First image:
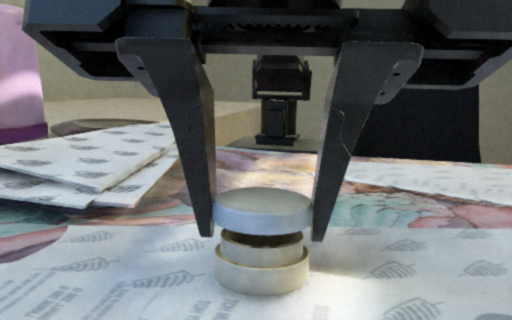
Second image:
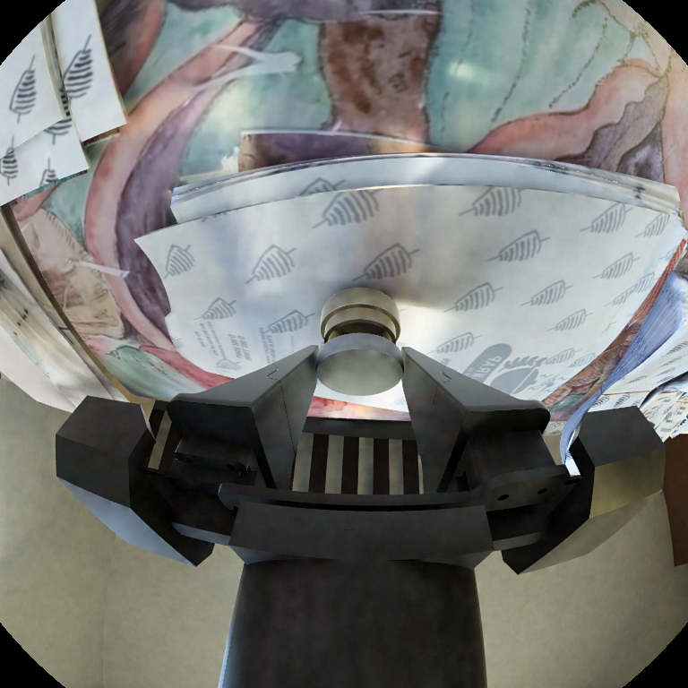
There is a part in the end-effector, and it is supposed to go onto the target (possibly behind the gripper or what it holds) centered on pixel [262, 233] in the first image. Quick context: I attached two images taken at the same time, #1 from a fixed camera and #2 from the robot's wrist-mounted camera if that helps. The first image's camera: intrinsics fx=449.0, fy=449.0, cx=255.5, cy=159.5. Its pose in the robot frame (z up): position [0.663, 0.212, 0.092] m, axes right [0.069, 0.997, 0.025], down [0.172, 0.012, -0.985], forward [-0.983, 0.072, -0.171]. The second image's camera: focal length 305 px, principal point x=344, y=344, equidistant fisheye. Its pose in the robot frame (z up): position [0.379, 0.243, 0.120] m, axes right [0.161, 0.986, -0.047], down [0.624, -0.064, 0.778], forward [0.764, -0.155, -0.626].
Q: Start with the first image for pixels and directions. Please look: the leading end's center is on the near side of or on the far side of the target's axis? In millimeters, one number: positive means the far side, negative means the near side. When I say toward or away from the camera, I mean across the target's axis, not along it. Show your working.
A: The first image: leading end at x=262, y=218, target at x=262, y=233
The second image: leading end at x=359, y=360, target at x=360, y=344
Let g be the gap along the axis, d the offset away from the first image's camera, and s the offset to the right in the first image
s ≈ 0.0 mm
In the first image it looks 5.8 mm out along the axis: 0.95 g + 0.33 d = 5.8
In the second image it looks 7.4 mm out along the axis: 0.78 g - 0.63 d - 0.03 s = 7.4
Solving: g = 7.1 mm, d = -2.9 mm
Answer: -2.9
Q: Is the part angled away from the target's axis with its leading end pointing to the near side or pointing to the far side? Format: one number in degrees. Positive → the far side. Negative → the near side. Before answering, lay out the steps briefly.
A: Leading end at x=262, y=218
10 mm back along its center line: x=263, y=194
If it were straight, that would be at x=263, y=194
The difference has a component of 0.1 px to the near side
At about 0.62 px/mm, that's 0.1 / 0.62 = 0.2 mm
Its tail end leans asin(0.2 / 10) = 1° that way, so its leading end points to the far side
Answer: 1
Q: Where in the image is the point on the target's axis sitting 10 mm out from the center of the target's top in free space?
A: x=262, y=209
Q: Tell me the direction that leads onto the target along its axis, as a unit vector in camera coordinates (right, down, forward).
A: [-0.02, 0.99, 0.17]
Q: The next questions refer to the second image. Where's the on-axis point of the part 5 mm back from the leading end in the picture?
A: x=359, y=369
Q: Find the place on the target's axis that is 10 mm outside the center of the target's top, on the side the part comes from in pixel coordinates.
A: x=359, y=361
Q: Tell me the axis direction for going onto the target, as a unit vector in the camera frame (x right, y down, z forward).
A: [0.05, -0.78, 0.63]
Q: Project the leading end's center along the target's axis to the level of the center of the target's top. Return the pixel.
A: x=360, y=348
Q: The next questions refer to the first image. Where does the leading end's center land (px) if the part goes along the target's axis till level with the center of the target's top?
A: x=261, y=235
